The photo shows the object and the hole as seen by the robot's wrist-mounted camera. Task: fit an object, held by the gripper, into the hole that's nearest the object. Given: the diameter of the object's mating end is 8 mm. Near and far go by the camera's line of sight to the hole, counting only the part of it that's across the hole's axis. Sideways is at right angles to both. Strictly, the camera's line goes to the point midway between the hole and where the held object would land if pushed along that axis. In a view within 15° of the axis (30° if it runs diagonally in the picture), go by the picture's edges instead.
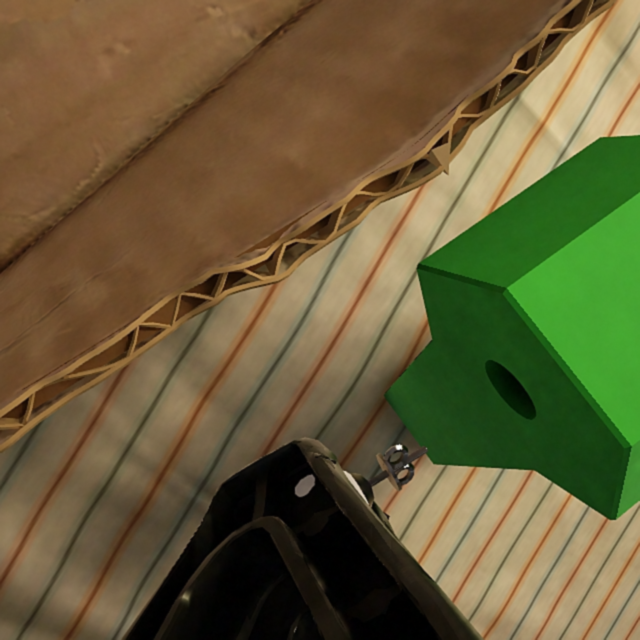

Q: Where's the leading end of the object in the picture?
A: (427, 447)
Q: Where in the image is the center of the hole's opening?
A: (509, 389)
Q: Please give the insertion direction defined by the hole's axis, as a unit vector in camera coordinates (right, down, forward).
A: [0.81, -0.56, 0.17]
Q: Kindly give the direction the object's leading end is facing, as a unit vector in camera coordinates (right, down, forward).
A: [0.86, -0.49, 0.17]
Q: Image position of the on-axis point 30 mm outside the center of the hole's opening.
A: (313, 537)
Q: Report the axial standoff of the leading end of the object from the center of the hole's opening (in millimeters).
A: 13.5 mm
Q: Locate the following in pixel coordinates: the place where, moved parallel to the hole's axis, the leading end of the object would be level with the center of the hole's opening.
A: (516, 381)
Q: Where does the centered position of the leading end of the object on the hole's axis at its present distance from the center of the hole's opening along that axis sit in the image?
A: (424, 454)
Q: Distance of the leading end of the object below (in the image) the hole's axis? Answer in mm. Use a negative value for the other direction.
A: -0.4
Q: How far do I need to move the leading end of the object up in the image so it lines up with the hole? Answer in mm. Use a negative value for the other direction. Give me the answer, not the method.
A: -0.4
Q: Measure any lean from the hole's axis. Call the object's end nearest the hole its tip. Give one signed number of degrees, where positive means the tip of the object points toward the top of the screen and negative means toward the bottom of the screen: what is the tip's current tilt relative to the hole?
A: -5
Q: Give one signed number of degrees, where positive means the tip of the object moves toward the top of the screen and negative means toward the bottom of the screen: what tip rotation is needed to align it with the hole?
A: 5
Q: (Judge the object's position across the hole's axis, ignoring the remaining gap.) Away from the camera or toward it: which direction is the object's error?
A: Toward the camera.
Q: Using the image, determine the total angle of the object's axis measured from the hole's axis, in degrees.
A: 5°
